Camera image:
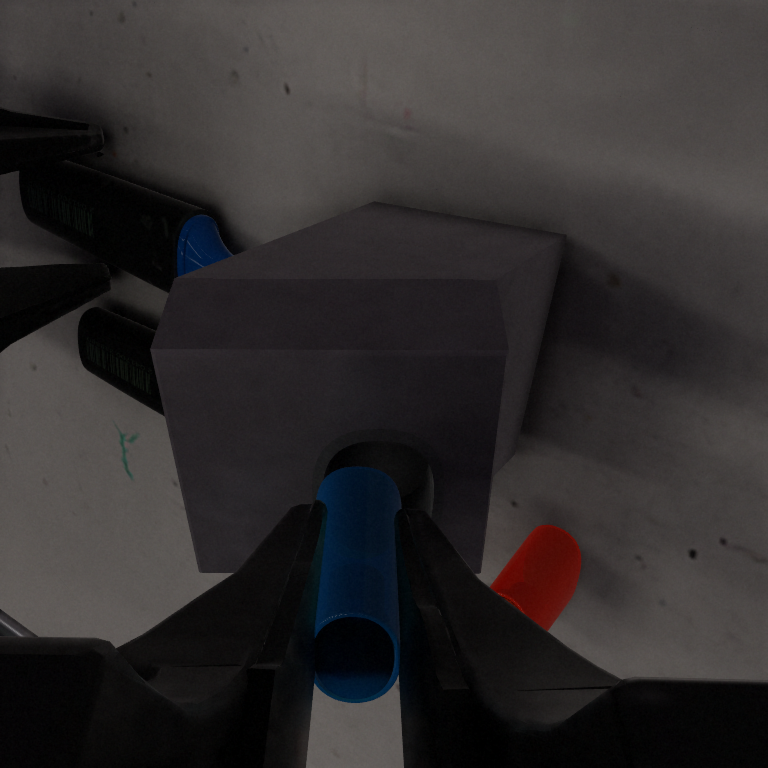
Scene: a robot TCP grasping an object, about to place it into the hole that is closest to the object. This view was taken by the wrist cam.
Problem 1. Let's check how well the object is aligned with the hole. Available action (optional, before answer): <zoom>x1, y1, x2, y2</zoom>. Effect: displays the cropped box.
<zoom>210, 350, 600, 740</zoom>
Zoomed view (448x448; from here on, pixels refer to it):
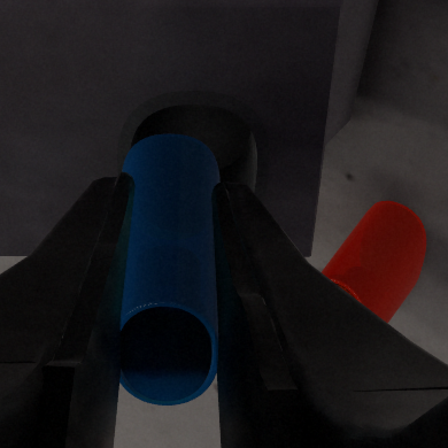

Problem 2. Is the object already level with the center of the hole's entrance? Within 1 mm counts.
no

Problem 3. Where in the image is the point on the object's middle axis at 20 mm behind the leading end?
[167, 293]

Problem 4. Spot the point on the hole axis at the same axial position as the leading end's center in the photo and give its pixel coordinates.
[193, 207]

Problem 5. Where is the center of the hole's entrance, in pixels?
[193, 172]

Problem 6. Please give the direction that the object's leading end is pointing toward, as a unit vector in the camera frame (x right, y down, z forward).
[0.00, -0.64, 0.77]

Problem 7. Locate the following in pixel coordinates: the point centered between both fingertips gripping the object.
[170, 174]

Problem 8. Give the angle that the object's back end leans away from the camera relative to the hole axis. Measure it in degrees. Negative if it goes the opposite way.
0

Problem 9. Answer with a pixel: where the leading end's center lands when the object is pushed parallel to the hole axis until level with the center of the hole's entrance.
[171, 156]

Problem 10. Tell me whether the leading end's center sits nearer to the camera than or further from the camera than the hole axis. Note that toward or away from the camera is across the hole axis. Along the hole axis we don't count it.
nearer

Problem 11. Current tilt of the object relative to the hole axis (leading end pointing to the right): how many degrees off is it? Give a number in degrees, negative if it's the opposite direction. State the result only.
0

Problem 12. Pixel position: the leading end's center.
[170, 190]

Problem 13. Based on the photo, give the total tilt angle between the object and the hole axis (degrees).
0
